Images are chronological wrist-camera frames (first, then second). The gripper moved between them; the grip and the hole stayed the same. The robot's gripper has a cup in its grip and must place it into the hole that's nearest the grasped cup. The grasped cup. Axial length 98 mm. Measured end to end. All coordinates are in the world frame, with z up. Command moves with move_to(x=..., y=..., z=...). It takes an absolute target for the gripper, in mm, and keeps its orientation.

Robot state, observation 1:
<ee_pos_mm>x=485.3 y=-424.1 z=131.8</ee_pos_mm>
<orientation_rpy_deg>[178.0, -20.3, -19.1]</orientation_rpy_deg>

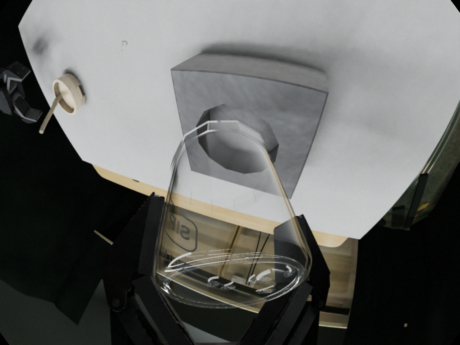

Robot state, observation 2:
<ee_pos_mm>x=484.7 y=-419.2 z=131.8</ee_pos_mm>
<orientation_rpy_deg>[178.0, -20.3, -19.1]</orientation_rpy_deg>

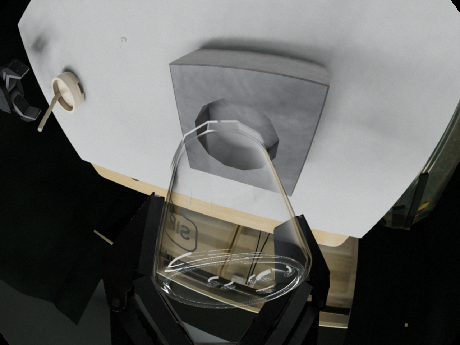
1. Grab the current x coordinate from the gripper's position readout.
484.7
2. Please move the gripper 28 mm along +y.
move_to(x=484.7, y=-391.2, z=131.8)
